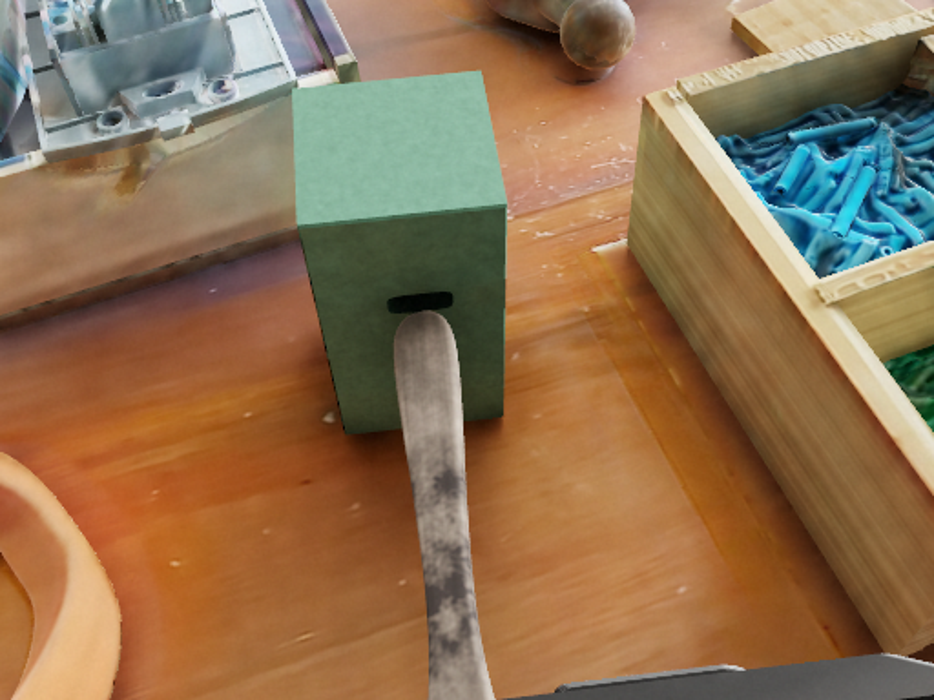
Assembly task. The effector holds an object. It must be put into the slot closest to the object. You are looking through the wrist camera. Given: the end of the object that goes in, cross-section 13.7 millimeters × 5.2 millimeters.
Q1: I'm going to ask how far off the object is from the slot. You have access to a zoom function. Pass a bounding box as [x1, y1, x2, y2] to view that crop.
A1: [250, 220, 510, 480]
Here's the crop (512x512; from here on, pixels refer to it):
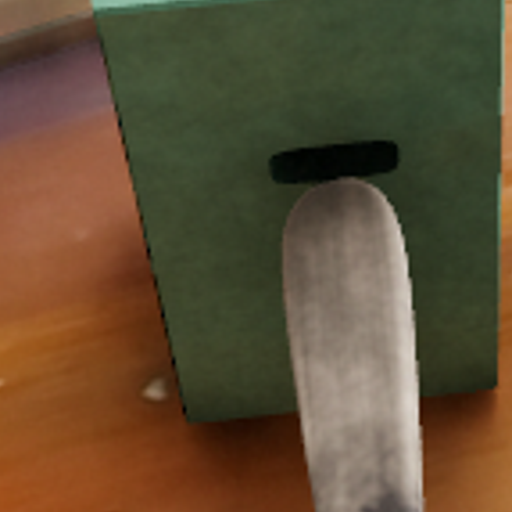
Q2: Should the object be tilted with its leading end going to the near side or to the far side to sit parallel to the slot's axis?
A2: Near side
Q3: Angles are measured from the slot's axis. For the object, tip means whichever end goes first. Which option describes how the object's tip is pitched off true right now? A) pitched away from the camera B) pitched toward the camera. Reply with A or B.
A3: A
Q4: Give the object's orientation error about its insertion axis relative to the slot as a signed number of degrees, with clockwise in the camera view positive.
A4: -10°
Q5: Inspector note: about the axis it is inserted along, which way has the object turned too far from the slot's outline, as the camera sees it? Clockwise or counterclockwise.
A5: counterclockwise
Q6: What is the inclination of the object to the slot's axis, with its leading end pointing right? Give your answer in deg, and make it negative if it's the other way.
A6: 1
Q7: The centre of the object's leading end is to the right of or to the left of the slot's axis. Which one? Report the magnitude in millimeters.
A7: Left, 0.2 mm
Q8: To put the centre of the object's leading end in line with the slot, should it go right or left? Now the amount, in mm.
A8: Right, 0.2 mm
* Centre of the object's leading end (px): [336, 190]
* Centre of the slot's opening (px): [334, 162]
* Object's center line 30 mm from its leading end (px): [357, 395]
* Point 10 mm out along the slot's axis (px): [343, 232]
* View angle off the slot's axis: 52 degrees
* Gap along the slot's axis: 4.1 mm
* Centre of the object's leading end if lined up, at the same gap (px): [338, 190]
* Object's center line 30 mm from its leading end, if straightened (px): [363, 415]
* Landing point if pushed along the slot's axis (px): [333, 162]
